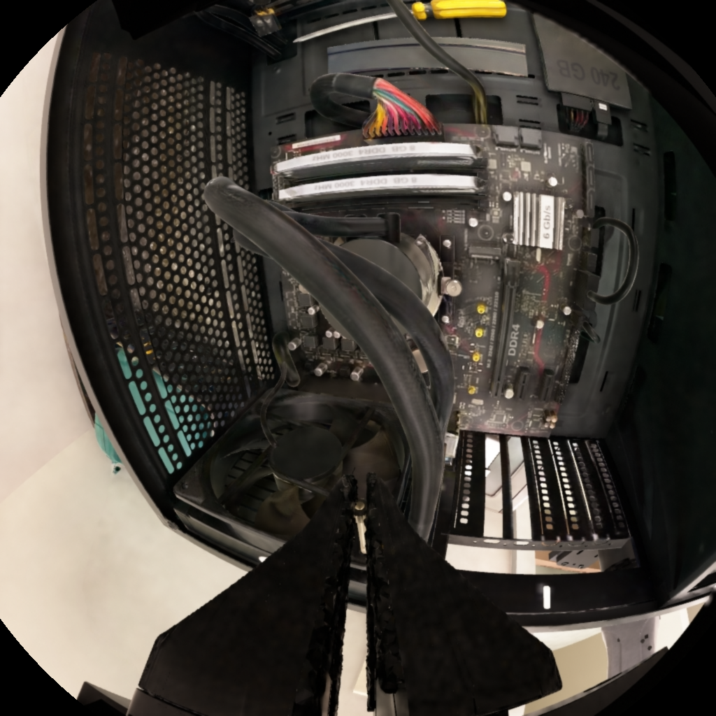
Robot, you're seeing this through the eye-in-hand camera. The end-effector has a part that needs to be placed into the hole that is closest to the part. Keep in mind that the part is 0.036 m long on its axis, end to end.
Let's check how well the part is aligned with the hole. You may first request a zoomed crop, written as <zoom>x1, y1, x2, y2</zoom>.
<zoom>310, 480, 410, 580</zoom>
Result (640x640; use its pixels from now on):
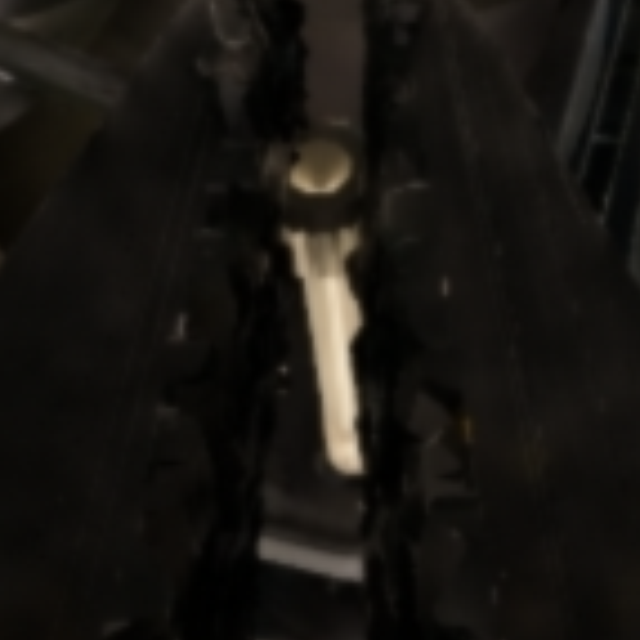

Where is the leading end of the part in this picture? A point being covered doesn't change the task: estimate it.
(355, 453)

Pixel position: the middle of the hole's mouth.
(349, 462)

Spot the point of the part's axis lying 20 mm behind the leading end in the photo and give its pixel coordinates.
(336, 312)

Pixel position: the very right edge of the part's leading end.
(382, 451)

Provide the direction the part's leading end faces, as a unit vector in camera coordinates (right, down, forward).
[0.07, 0.88, 0.48]

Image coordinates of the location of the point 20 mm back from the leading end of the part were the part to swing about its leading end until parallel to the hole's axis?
(343, 296)

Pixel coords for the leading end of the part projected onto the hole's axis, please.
(347, 448)

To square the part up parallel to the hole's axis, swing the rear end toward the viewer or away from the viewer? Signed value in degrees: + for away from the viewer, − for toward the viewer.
3

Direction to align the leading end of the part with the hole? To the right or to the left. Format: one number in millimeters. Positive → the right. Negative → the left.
-0.5

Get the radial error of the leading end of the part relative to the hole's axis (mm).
0.7
